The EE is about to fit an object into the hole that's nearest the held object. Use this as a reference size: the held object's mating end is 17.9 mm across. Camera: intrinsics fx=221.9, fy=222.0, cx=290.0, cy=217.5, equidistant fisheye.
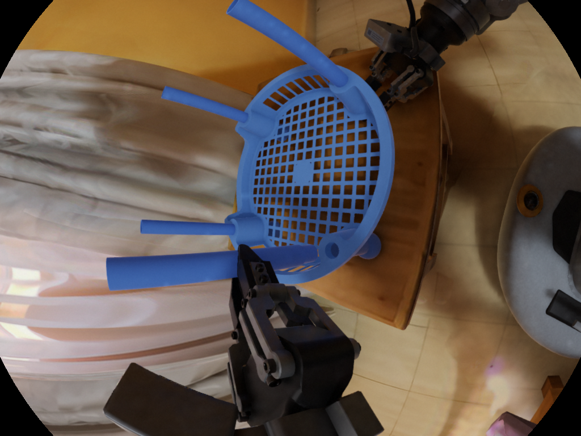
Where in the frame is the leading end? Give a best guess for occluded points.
(312,253)
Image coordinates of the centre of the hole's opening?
(331,250)
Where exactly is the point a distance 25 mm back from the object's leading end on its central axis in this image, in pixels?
(294,255)
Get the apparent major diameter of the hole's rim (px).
17
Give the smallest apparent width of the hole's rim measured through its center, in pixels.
14
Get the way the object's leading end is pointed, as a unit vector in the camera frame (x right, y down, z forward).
[0.74, 0.01, 0.67]
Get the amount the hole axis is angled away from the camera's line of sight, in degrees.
34
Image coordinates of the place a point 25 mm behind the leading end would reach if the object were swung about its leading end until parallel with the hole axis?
(295,254)
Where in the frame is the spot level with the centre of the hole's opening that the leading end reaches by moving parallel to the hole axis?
(328,251)
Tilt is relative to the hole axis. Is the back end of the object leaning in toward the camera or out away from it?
away
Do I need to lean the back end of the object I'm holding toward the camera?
Yes.
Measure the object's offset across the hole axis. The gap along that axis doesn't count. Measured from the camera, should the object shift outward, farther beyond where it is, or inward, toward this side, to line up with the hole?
Inward
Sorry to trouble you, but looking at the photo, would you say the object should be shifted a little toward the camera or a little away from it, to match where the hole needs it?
toward
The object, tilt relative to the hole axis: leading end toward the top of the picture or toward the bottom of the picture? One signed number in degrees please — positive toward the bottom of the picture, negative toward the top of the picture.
-2
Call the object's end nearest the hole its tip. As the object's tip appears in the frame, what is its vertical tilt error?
Tip tilted up
